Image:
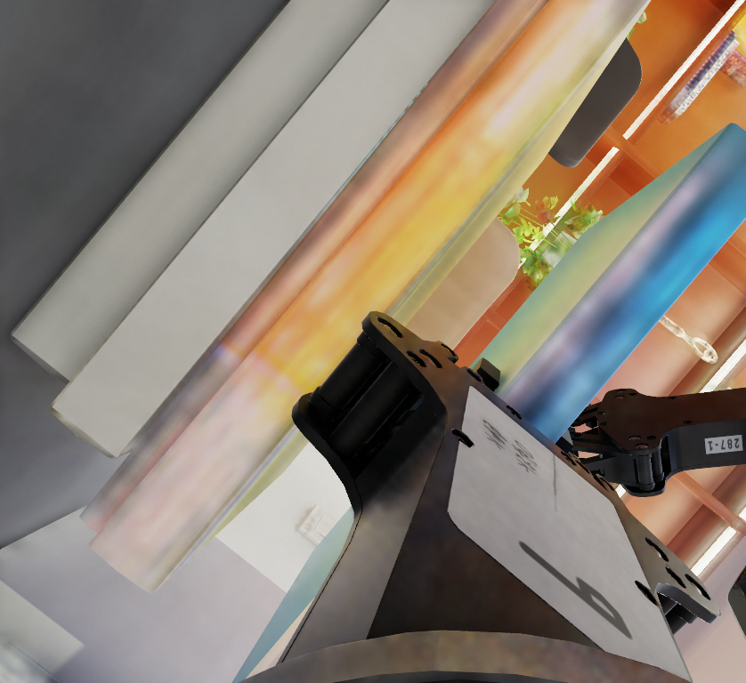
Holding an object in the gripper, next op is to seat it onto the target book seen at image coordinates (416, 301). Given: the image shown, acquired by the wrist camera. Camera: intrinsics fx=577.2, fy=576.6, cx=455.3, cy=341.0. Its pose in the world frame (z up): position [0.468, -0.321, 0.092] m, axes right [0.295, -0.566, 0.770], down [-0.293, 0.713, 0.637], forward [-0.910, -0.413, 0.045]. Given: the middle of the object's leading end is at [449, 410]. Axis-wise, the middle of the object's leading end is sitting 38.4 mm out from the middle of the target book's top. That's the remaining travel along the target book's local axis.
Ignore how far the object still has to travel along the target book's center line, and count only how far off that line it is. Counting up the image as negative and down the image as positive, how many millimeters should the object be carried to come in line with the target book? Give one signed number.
-25.3 mm
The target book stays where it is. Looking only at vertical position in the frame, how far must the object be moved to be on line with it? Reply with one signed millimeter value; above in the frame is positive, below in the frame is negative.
+25.3 mm
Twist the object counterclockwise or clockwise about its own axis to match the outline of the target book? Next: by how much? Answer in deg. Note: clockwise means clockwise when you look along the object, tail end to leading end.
Clockwise, 3°
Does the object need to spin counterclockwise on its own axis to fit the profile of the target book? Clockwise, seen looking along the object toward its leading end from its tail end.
No
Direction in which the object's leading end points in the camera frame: [-0.76, -0.65, -0.02]
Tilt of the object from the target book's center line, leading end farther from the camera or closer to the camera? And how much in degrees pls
Farther, 1°
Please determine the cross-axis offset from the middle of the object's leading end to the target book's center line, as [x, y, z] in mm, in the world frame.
[18.0, -20.1, 0.0]
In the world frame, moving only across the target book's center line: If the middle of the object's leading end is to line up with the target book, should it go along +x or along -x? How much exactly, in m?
+x, 0.0180 m
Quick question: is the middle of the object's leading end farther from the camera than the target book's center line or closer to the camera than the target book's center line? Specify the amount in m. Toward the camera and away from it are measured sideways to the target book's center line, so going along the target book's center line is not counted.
Hard to tell from this view: probably between 0.0010 m farther and 0.0230 m farther. A closer look or another angle would help.
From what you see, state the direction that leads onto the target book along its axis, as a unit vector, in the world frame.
[0.00, 0.00, -1.00]
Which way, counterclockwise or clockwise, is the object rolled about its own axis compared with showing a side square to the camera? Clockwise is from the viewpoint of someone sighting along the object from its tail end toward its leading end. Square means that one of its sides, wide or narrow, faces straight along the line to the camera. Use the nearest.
Counterclockwise
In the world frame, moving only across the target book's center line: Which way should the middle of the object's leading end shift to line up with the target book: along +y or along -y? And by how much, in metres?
-y, 0.0201 m
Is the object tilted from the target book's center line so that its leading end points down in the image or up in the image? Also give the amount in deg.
Up, 1°
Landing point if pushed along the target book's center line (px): [376, 350]
